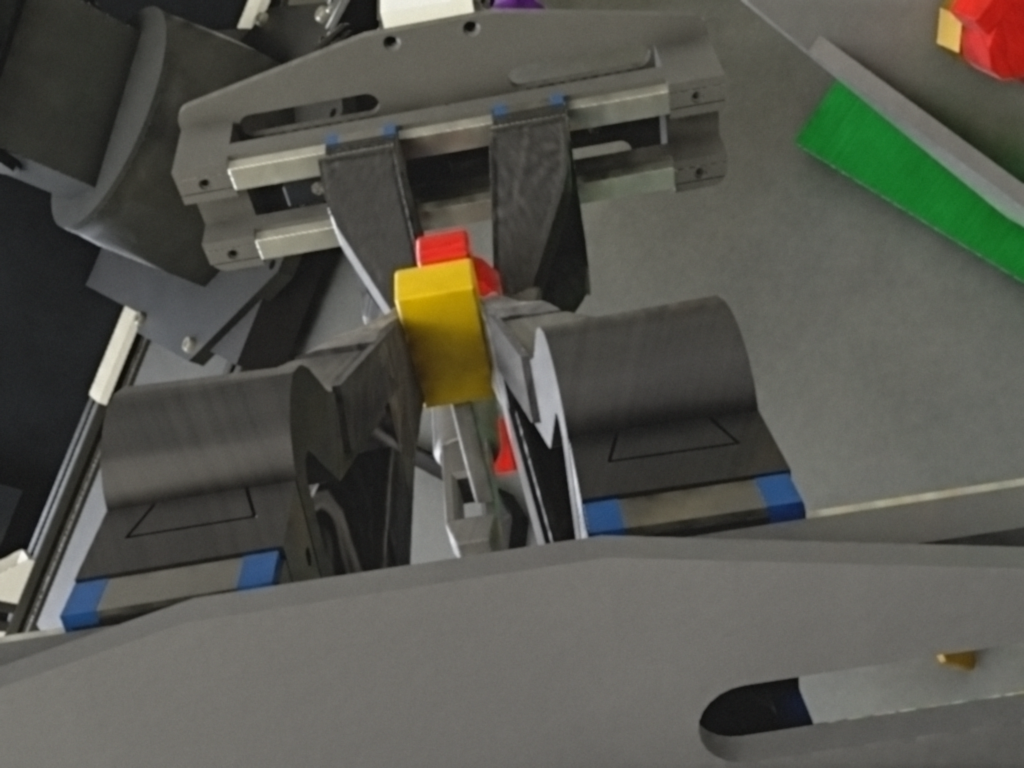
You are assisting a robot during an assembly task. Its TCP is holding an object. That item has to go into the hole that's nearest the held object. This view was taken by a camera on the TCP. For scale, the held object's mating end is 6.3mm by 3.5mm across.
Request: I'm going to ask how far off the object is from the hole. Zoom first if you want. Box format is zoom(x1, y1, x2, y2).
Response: zoom(390, 360, 610, 580)
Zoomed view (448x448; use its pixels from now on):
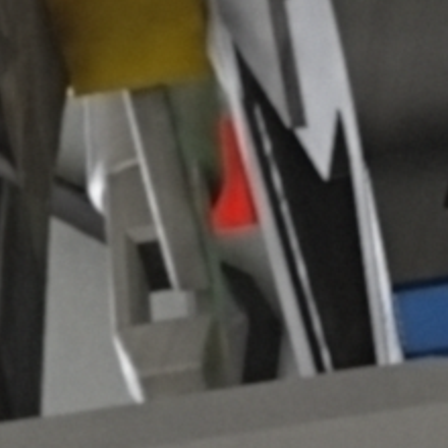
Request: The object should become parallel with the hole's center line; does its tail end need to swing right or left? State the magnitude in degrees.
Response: 1° left
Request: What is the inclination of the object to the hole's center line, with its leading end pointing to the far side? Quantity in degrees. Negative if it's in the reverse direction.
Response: -3
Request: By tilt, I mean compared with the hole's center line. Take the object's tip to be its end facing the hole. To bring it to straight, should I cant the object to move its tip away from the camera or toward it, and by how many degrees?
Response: Tip away from the camera, 3°
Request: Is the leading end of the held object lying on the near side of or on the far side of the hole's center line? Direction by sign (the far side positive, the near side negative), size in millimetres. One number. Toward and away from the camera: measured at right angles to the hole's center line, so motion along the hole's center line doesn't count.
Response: -2.2
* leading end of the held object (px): [194, 277]
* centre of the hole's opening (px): [159, 272]
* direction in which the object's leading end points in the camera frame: [0.15, 0.75, 0.65]
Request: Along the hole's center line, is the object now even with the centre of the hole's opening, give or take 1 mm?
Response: yes
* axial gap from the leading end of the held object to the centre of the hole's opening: 0.6 mm
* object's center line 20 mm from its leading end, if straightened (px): [153, 117]
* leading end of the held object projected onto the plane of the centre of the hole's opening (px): [195, 282]
